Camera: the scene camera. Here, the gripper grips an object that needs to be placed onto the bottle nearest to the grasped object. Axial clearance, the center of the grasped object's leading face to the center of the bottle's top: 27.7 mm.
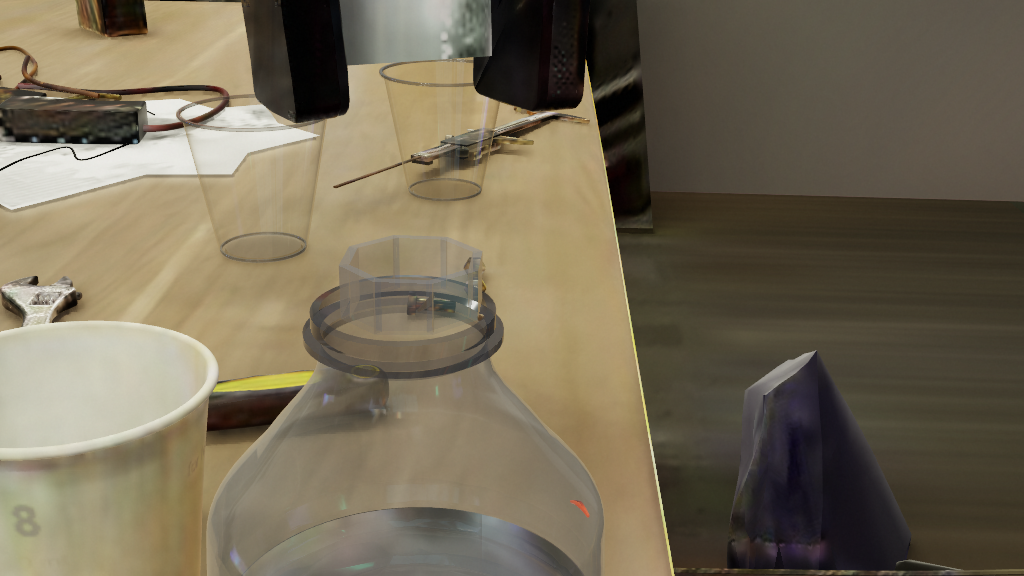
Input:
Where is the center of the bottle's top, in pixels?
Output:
(411, 258)

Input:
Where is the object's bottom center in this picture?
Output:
(399, 62)

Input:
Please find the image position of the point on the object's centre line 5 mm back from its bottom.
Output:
(396, 25)

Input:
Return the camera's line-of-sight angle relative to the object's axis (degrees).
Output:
90

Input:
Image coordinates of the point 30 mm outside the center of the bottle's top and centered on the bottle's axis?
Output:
(408, 50)

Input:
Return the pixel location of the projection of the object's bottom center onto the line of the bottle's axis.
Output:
(409, 67)

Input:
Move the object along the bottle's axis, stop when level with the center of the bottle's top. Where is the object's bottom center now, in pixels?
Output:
(402, 249)

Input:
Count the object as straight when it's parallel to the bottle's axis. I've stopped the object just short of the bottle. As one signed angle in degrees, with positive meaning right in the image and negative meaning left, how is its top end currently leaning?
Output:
-4°

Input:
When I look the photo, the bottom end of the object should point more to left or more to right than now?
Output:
left

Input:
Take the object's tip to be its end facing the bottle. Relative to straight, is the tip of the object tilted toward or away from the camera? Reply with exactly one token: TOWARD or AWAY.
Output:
TOWARD

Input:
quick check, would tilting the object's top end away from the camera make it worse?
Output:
yes

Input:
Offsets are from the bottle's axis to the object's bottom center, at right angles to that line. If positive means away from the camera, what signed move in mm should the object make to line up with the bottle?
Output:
-3.9 mm

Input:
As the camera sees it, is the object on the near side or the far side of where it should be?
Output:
the far side

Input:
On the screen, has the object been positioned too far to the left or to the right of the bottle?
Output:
It has been positioned too far to the left.
